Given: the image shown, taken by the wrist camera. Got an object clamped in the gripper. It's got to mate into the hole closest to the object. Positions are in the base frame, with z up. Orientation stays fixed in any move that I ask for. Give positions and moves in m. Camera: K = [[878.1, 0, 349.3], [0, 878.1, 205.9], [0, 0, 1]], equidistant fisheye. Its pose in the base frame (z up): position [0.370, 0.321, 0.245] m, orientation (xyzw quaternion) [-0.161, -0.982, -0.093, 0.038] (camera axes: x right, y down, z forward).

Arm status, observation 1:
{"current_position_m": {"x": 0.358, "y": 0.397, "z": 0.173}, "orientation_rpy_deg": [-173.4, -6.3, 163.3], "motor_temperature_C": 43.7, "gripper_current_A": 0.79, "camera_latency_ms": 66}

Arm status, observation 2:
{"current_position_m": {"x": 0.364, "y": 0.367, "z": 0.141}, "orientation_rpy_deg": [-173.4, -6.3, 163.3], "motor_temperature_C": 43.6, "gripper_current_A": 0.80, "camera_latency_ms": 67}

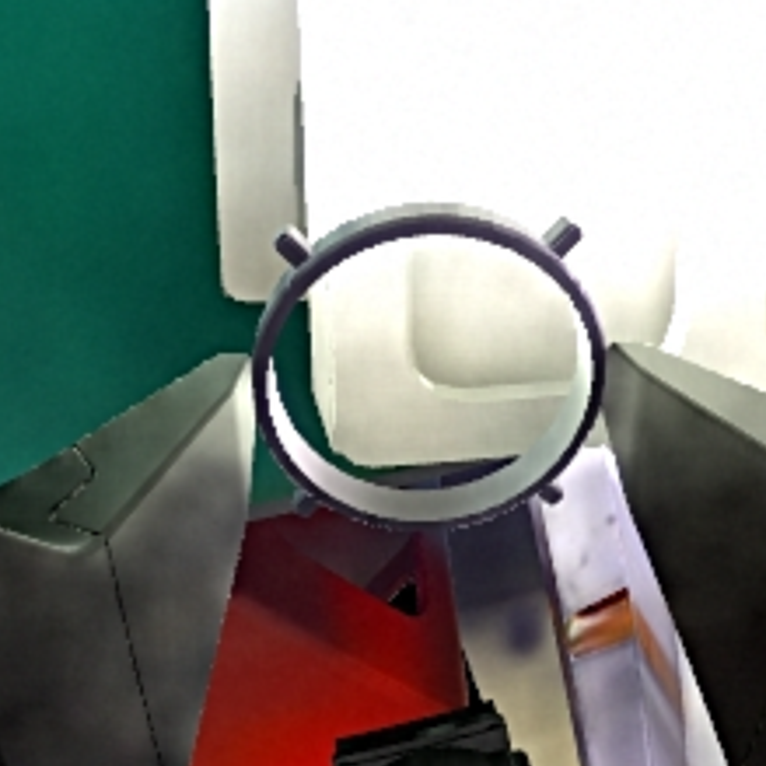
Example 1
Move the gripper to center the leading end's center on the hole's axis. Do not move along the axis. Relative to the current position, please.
{"x": -0.028, "y": -0.003, "z": 0.000}
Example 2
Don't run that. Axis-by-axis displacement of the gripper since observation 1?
{"x": 0.006, "y": -0.030, "z": -0.032}
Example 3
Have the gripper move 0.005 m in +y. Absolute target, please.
{"x": 0.364, "y": 0.372, "z": 0.141}
